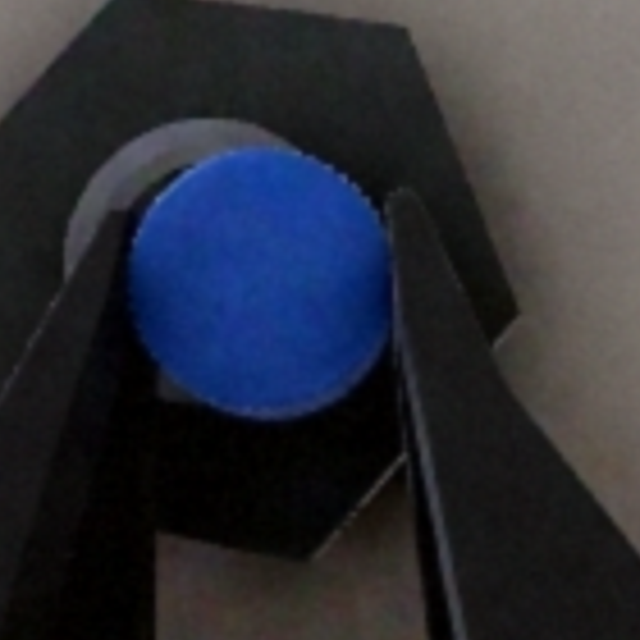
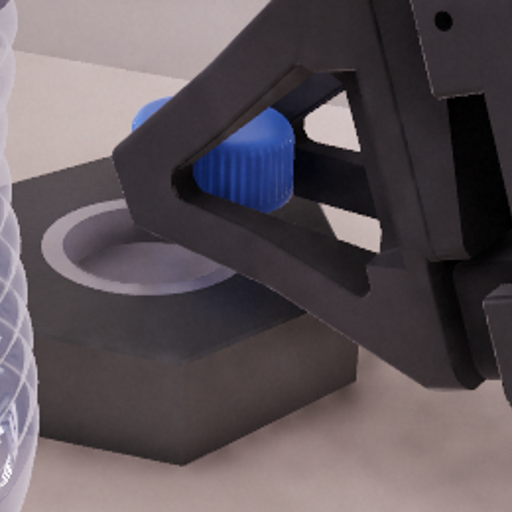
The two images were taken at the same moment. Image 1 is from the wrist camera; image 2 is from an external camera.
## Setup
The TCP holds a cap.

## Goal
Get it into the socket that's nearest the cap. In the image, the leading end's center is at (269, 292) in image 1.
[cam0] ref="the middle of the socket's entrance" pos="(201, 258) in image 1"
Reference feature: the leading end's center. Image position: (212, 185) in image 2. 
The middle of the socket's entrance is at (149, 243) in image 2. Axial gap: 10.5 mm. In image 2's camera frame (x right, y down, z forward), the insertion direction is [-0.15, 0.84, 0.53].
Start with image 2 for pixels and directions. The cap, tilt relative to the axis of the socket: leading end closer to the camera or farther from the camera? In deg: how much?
3 deg closer

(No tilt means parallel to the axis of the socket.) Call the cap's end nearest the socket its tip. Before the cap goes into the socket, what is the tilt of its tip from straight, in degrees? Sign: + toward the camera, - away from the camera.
+3°

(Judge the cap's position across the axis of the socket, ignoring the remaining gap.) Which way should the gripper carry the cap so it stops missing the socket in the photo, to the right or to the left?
It should carry it to the left.

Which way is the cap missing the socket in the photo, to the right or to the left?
It's missing it to the right.
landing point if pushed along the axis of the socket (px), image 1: (281, 304)

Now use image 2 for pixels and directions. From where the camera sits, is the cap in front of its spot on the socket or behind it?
behind

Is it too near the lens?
No
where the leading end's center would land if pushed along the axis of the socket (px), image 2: (212, 234)
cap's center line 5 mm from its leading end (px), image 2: (213, 160)
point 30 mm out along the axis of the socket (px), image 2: (145, 93)

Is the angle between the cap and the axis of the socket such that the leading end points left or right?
left

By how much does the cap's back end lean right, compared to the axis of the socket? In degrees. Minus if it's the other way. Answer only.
+2
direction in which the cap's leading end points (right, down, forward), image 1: [0.01, 0.29, 0.96]
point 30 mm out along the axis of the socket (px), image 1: (139, 207)
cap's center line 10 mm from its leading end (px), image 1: (260, 278)
